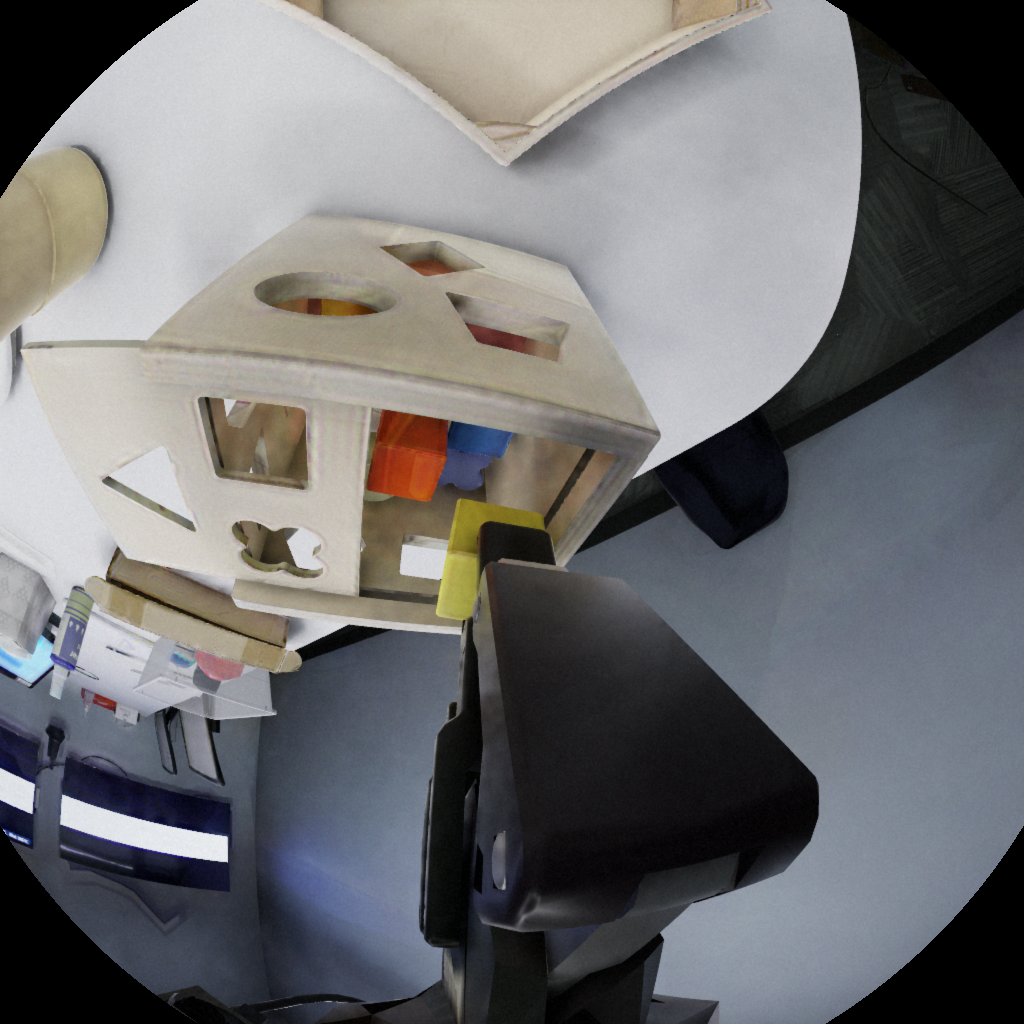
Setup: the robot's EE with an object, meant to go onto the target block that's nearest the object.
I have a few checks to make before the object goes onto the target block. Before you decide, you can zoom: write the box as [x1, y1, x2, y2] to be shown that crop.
[300, 350, 570, 620]
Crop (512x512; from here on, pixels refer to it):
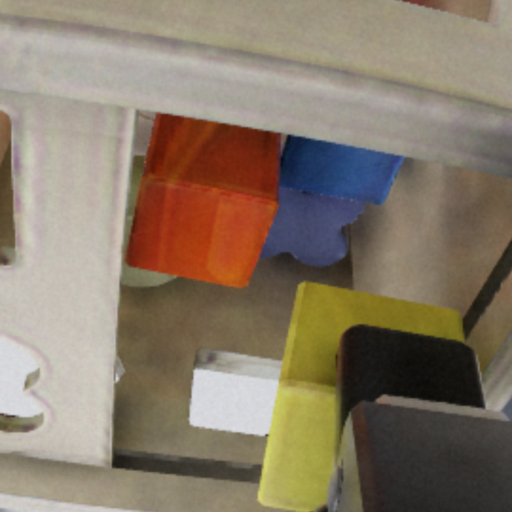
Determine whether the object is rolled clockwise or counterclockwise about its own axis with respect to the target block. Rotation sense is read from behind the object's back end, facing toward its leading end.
Counterclockwise
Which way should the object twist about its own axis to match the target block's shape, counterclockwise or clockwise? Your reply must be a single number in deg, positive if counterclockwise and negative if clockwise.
-5.5
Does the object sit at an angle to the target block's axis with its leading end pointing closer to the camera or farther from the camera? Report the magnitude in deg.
16.5° farther
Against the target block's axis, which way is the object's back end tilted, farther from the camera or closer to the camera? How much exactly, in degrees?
16.5° closer
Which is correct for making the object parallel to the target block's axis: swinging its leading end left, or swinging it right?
Left
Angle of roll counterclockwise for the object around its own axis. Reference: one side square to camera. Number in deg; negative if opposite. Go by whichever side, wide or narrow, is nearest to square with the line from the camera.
-9.2
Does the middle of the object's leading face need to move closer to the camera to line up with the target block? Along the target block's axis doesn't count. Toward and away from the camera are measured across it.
No
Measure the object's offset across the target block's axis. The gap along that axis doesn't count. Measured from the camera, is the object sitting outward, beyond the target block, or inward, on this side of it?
Inward
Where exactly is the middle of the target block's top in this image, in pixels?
(344, 155)
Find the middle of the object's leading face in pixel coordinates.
(364, 357)
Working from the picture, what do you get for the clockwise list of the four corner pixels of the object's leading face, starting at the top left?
(299, 276), (463, 309), (421, 426), (275, 400)
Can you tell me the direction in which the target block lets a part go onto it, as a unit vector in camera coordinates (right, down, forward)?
[-0.09, -0.78, 0.61]
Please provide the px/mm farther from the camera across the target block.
3.1
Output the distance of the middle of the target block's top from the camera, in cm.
19.0 cm
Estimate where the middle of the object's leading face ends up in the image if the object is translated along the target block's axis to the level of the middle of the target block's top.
(350, 150)
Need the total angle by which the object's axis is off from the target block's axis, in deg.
17.2
